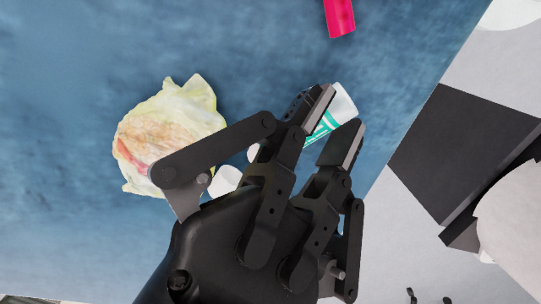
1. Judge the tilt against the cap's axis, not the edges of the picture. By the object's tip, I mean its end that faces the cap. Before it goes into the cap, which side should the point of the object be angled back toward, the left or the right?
It should be angled back toward the right.
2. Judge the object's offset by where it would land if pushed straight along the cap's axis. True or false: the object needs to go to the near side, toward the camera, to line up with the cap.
False
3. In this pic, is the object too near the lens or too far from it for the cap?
Too near
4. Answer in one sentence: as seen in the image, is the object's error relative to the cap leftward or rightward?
Its error is rightward.
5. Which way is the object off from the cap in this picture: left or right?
right
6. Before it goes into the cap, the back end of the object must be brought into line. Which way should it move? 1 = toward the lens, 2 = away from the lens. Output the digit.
2
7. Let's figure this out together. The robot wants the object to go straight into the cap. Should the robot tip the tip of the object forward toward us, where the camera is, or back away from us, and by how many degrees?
Forward toward us, 7 degrees.
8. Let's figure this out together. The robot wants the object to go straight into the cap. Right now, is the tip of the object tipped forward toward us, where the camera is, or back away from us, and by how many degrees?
Back away from us, 7 degrees.
